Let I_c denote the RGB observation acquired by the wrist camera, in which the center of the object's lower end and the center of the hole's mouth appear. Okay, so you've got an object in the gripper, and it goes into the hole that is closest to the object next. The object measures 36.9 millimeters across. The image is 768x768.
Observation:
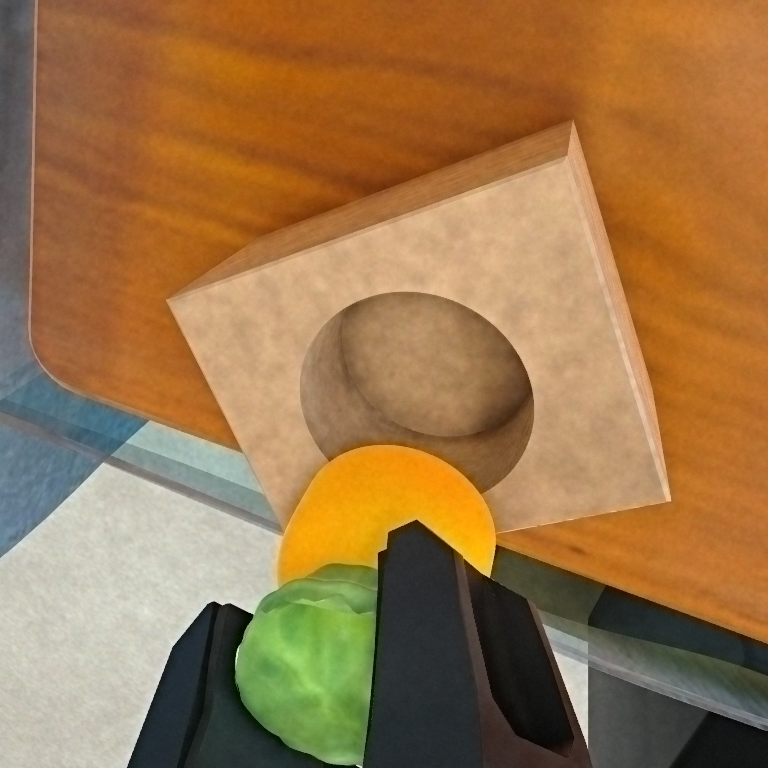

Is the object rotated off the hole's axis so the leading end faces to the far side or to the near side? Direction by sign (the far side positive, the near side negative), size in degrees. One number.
+1

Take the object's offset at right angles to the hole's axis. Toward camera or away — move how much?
25.1 mm toward the camera.

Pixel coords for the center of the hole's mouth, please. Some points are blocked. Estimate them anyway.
(413,405)

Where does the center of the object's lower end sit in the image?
(398,527)

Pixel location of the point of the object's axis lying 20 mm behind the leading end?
(372,595)

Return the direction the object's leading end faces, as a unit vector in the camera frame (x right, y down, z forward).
[0.23, -0.40, 0.89]

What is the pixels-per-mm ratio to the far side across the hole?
5.0

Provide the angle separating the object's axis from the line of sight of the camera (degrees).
37

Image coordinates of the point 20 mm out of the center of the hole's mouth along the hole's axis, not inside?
(386,464)

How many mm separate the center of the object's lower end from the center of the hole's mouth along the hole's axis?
0.8 mm

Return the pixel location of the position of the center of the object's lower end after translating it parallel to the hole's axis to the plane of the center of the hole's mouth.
(399,524)

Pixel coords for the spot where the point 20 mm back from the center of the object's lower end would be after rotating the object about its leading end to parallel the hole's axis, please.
(372,597)
